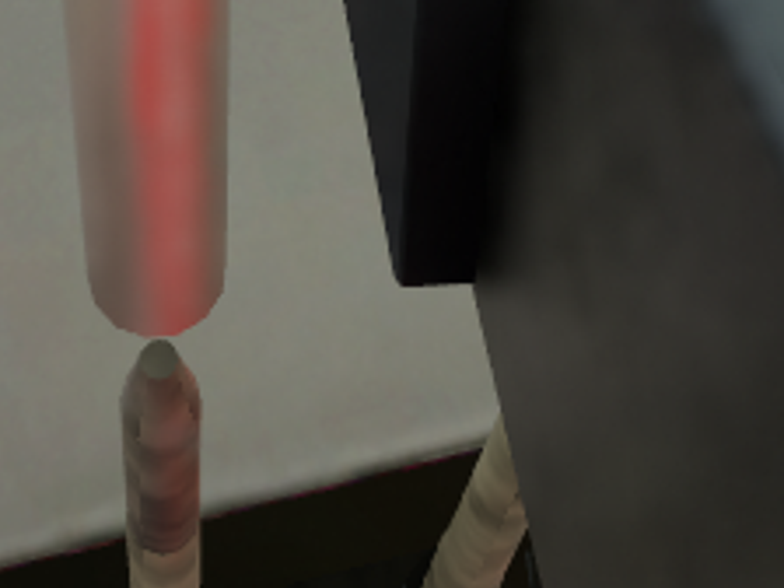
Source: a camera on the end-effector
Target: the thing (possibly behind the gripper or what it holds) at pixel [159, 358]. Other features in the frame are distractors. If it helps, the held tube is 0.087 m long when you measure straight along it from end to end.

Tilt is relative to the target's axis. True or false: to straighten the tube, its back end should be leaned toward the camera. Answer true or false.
true

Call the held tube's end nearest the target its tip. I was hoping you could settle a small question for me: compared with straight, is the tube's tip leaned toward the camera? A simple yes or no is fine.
Yes

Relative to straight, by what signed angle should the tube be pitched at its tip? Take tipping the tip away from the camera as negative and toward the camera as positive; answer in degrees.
-6.0°

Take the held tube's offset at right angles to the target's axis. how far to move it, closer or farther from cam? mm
farther, 4.7 mm
